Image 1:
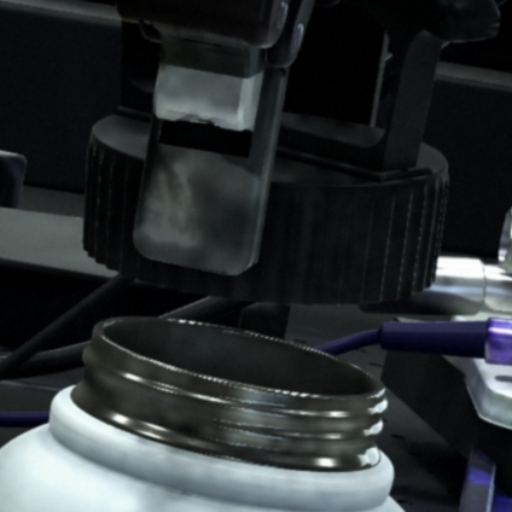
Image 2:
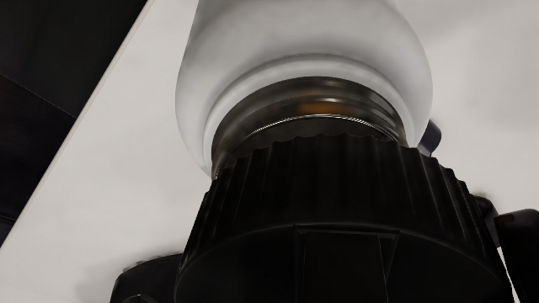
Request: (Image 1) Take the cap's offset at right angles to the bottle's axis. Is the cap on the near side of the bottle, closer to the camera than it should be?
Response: No
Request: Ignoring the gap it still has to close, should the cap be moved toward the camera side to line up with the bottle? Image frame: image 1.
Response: Yes
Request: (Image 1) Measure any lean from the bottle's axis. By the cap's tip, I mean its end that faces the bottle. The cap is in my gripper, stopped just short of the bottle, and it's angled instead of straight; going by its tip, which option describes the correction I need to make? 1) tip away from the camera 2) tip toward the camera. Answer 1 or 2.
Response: 2
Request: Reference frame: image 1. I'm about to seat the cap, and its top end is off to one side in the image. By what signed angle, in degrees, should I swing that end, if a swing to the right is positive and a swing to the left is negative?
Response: 6°
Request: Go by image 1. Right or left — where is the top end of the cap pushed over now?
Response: It is pushed over to the left.
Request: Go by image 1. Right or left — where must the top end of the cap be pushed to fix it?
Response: It must be pushed to the right.
